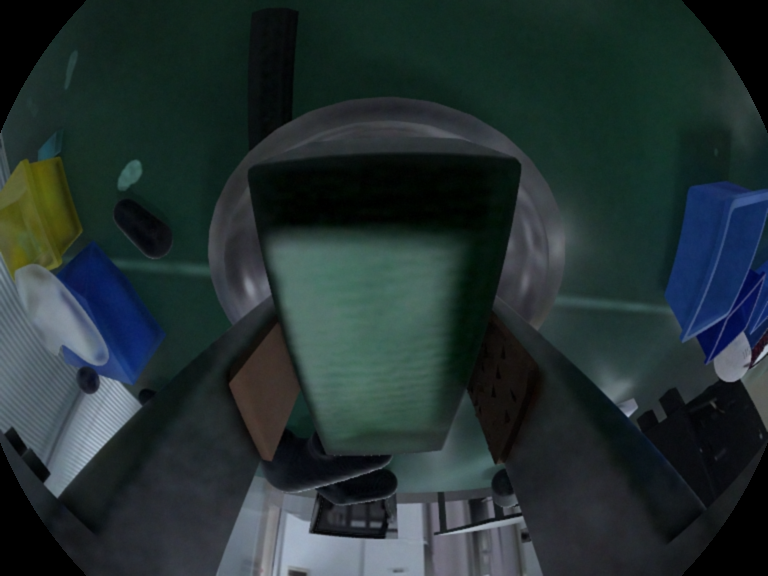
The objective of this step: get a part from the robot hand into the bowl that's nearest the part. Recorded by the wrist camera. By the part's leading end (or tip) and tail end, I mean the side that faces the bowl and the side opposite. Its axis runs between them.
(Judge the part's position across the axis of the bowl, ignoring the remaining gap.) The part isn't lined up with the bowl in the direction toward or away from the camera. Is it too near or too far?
Too near

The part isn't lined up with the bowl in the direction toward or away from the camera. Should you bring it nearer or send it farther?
Farther

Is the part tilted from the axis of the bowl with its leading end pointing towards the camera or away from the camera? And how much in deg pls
4° away

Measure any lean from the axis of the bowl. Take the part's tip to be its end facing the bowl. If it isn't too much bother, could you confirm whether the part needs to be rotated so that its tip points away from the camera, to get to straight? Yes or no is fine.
No
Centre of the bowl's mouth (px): [385, 304]
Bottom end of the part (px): [384, 286]
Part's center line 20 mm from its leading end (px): [384, 323]
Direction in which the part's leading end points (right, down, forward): [0.01, -0.55, 0.83]
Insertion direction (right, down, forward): [0.01, -0.61, 0.79]
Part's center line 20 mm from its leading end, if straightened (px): [383, 326]
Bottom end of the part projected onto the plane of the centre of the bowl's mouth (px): [385, 247]
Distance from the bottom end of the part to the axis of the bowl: 33 mm
